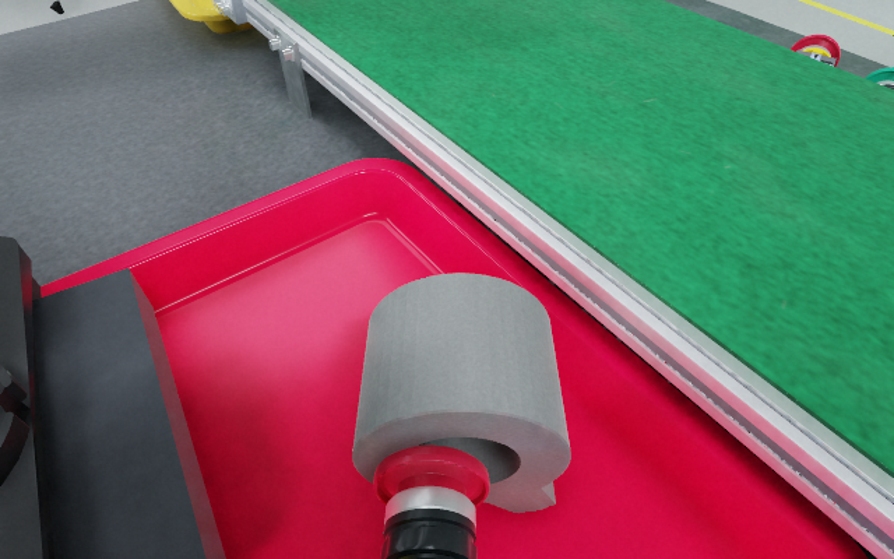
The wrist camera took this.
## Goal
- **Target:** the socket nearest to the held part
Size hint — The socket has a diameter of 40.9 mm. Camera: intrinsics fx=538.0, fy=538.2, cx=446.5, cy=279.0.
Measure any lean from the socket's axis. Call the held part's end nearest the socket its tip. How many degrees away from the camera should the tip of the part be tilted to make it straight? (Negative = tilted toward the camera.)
-6°

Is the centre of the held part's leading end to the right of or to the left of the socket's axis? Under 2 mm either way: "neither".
Left

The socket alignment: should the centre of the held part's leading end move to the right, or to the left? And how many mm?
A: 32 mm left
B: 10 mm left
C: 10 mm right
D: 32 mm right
C
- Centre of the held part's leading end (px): (432, 468)
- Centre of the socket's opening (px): (461, 464)
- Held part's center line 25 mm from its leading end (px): (429, 543)
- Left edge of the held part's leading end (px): (381, 468)
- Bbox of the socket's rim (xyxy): [402, 437, 520, 487]
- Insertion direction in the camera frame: [0.00, -0.74, 0.68]
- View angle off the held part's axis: 61°
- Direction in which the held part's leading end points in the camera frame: [0.01, -0.66, 0.75]

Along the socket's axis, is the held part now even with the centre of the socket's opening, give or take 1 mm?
Yes
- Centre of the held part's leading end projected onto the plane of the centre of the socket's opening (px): (432, 466)
